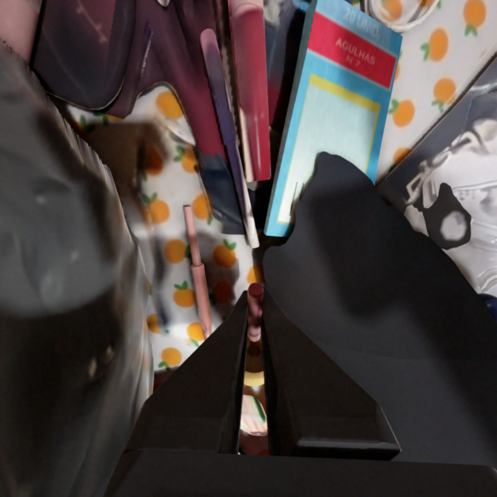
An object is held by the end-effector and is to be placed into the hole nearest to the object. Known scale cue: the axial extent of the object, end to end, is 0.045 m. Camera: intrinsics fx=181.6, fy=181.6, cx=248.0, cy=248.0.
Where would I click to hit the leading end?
(254, 334)
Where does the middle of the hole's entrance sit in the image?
(254, 346)
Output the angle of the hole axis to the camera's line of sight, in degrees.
25
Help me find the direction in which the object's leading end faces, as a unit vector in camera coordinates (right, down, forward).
[0.00, 0.79, 0.61]
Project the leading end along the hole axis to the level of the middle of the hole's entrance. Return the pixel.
(253, 339)
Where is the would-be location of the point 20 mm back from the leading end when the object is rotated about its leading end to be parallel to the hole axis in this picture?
(255, 316)
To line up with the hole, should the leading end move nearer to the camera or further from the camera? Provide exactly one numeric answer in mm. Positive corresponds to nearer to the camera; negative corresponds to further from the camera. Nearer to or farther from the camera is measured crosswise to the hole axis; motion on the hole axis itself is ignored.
+5
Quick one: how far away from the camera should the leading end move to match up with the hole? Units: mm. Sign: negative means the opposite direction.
-5
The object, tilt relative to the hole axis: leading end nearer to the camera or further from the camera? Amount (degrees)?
1° further
